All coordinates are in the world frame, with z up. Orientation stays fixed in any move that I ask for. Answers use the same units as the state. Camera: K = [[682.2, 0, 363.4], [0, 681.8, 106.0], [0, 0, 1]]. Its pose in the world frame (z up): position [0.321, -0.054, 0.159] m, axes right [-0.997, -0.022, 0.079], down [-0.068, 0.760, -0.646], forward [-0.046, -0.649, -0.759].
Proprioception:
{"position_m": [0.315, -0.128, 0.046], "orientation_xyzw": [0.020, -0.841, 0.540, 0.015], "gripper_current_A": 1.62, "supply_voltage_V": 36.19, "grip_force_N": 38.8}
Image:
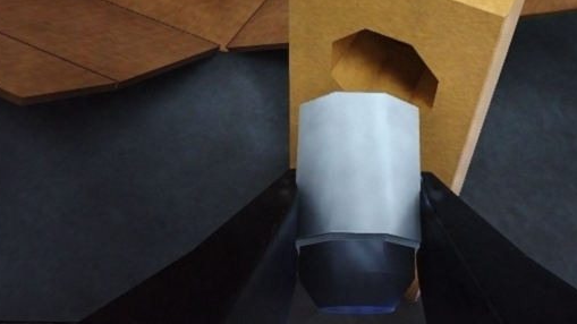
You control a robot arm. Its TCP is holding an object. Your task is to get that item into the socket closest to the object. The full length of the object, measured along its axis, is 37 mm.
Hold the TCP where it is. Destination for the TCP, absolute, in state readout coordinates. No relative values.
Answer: [0.315, -0.128, 0.046]
